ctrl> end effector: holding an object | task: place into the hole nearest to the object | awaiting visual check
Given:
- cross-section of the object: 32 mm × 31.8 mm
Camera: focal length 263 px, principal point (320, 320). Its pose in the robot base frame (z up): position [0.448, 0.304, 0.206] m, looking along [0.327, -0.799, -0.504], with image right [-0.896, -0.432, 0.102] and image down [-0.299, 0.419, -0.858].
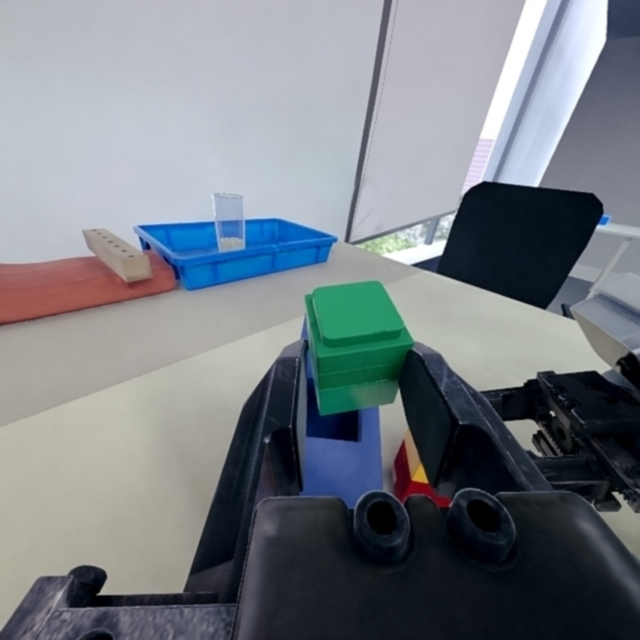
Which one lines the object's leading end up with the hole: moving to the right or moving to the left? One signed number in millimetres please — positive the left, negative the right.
+8.0

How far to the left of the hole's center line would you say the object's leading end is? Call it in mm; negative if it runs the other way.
-8.0

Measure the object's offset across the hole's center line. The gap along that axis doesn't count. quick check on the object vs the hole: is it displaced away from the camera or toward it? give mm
away from the camera, 1.2 mm

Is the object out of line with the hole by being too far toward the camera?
No

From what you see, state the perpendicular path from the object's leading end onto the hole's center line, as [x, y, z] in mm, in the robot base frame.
[7.1, 3.8, -1.2]

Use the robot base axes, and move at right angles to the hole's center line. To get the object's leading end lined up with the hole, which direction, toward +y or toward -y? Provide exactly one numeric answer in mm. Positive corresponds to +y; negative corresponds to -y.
+3.8

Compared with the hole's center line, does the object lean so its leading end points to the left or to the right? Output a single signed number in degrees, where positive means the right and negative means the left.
-0.1

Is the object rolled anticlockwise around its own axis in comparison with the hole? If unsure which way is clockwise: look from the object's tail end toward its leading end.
yes

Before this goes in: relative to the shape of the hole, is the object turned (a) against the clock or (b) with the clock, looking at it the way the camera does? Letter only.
a

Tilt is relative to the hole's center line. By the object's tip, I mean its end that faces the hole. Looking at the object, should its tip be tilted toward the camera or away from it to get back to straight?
away

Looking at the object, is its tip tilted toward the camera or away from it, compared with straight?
toward

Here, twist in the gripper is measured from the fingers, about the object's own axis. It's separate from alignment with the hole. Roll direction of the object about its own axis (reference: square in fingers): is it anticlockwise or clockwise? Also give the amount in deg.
anticlockwise, 8.9°

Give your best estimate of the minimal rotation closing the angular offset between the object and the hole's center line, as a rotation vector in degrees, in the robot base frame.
[-4, -1, 0]

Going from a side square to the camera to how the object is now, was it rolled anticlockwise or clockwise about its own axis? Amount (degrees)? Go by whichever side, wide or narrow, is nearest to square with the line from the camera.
anticlockwise, 18.4°

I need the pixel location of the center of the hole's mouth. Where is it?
(330, 407)

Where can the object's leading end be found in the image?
(348, 377)

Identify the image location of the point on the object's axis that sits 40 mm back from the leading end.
(354, 312)

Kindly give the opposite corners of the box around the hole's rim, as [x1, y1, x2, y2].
[295, 377, 362, 442]

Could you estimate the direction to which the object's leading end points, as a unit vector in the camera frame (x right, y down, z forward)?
[0.02, 0.72, 0.69]

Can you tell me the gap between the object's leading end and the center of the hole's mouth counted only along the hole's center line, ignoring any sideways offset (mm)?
30.6 mm

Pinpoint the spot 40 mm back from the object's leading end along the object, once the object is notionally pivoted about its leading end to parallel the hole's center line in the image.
(354, 318)

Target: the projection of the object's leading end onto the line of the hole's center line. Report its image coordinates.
(330, 378)

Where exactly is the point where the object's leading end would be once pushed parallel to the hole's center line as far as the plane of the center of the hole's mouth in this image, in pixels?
(345, 406)
